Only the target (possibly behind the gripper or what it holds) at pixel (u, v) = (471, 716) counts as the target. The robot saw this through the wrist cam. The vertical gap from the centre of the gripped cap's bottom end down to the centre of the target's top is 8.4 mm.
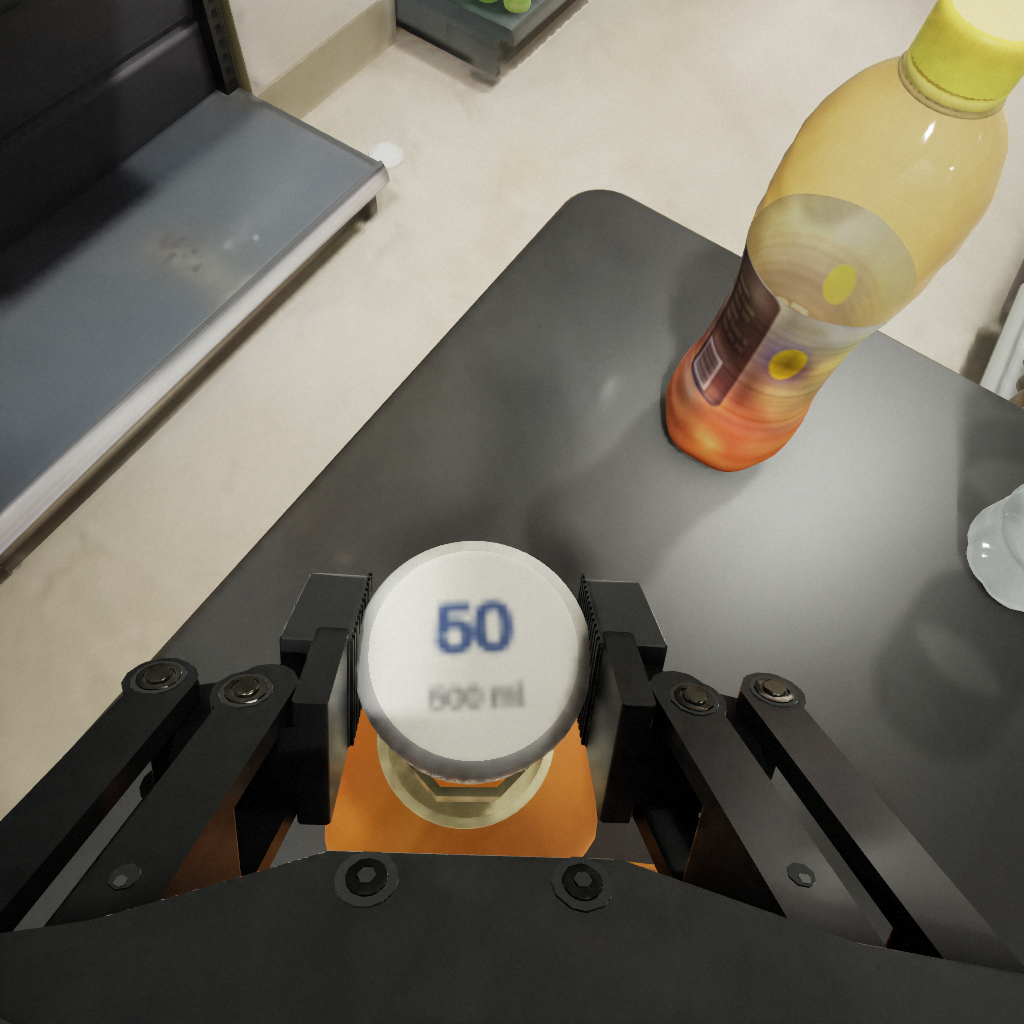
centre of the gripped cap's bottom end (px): (472, 675)
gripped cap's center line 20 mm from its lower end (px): (474, 651)
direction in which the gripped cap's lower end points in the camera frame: [-0.07, 0.36, 0.93]
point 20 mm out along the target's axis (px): (476, 693)
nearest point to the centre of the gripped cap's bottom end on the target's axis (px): (473, 707)
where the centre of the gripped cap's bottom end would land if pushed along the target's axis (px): (469, 685)
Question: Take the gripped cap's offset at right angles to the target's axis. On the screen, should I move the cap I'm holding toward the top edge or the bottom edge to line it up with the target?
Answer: bottom
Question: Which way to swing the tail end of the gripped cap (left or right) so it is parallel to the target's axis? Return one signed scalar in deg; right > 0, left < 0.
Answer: 1
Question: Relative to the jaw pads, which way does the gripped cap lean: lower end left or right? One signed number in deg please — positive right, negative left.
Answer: 1
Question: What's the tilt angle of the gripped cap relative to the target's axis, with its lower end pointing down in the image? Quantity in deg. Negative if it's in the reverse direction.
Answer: -3
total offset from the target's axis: 5.1 mm
